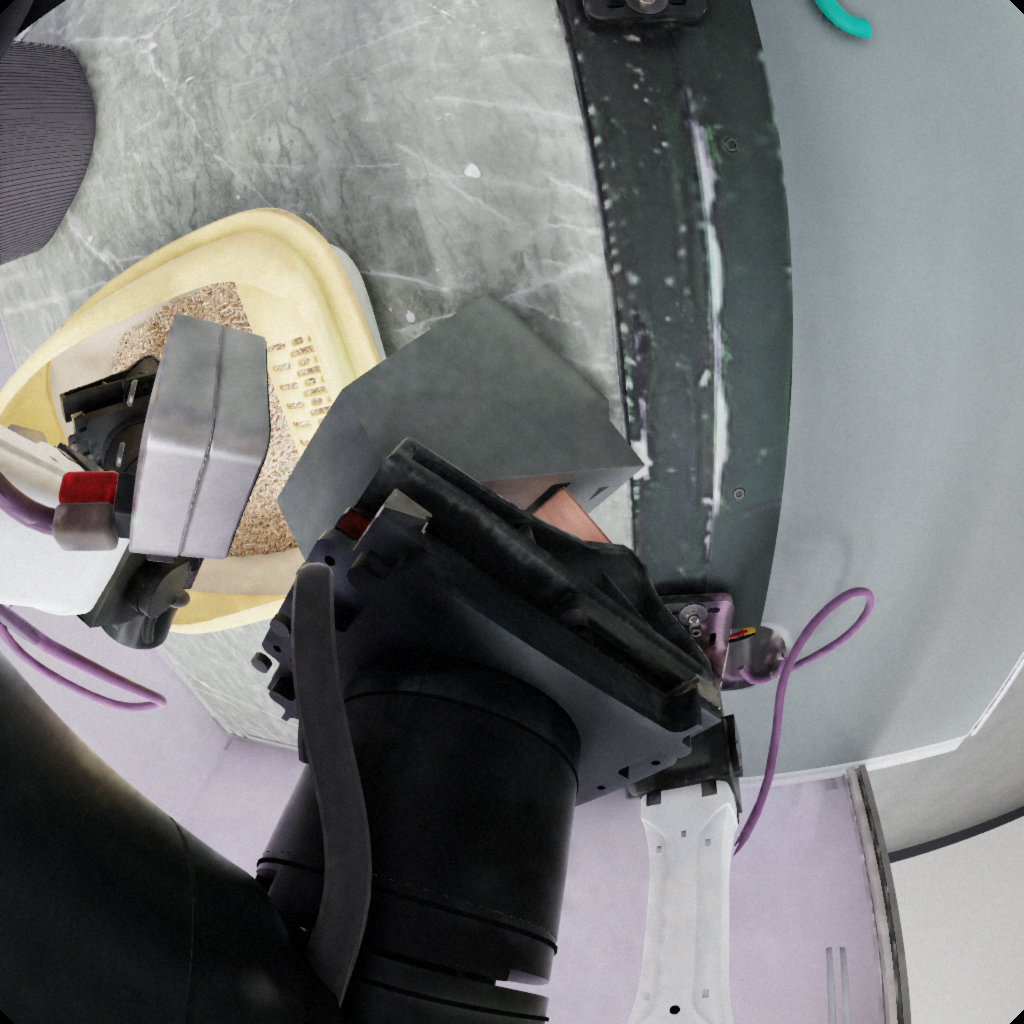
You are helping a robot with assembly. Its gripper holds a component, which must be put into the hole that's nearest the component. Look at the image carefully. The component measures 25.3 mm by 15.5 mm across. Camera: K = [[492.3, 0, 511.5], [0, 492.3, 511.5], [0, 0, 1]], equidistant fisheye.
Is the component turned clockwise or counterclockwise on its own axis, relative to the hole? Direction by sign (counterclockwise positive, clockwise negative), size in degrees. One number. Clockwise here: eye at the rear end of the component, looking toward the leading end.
-23
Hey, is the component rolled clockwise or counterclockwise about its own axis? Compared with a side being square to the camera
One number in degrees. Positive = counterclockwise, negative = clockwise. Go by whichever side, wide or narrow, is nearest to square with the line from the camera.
3
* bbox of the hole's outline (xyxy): [508, 482, 572, 524]
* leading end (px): (543, 507)
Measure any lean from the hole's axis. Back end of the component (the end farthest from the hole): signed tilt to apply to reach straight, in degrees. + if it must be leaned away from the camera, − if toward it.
-2°
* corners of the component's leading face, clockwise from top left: (517, 525), (563, 485), (567, 490), (524, 527)
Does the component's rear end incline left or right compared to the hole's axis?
right
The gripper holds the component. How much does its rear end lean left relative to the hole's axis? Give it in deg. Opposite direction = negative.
-5
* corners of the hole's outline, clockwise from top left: (508, 524), (552, 484), (572, 482), (530, 519)
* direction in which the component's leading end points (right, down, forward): [-0.62, -0.75, 0.22]
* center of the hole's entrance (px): (540, 503)
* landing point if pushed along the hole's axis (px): (540, 503)
